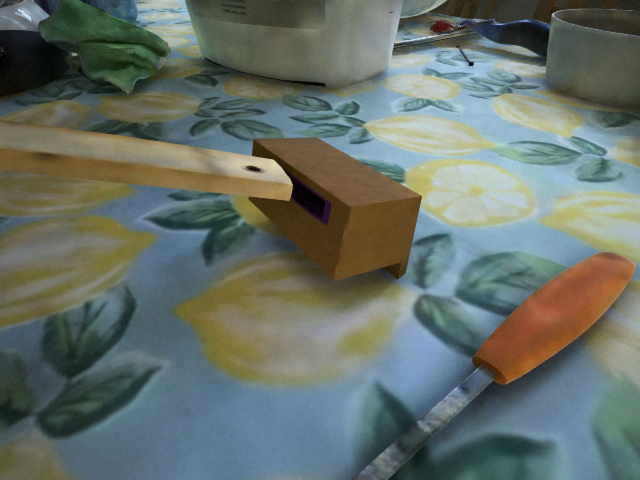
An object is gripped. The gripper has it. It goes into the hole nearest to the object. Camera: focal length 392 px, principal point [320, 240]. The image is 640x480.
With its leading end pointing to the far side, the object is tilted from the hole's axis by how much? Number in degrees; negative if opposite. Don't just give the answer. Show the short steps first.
If it were straight, the object would be seen about 60° from end-on
It's seen about 70° from end-on
Its back end leans 70 - 60 = 10° to the far side, so its leading end points to the near side
Final answer: -10
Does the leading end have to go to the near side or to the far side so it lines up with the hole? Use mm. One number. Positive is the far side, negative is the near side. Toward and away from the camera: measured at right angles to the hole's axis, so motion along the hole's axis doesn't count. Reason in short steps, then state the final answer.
Leading end at [284, 180], hole at [302, 195]
Gap along the axis ≈ 4.2 mm
Pushed straight in, it lands at [294, 179]
Its miss has a component of 6.3 px to the far side
Scale that way ≈ 1.42 px/mm
Offset = 6.3 / 1.42 = 4.4 mm
Final answer: -4.4
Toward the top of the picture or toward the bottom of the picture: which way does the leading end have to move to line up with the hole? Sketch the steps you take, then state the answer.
Leading end at [284, 180], hole at [302, 195]
Gap along the axis ≈ 4.2 mm
Pushed straight in, it lands at [294, 179]
Its miss has a component of 17.1 px toward the top of the picture
Scale that way ≈ 2.69 px/mm
Offset = 17.1 / 2.69 = 6.4 mm
Final answer: down
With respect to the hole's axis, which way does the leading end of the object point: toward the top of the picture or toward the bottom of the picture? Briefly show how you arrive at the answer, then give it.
Leading end at [284, 180]
50 mm back along its center line: [137, 160]
If it were straight, that would be at [141, 193]
The difference has a component of 34.8 px toward the top of the picture
At about 3.31 px/mm, that's 34.8 / 3.31 = 10.5 mm
Its back end leans asin(10.5 / 50) = 12° that way, so its leading end points toward the bottom of the picture
Final answer: down
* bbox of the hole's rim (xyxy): [283, 173, 324, 218]
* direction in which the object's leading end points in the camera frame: [0.90, 0.06, 0.44]
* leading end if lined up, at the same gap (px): [292, 196]
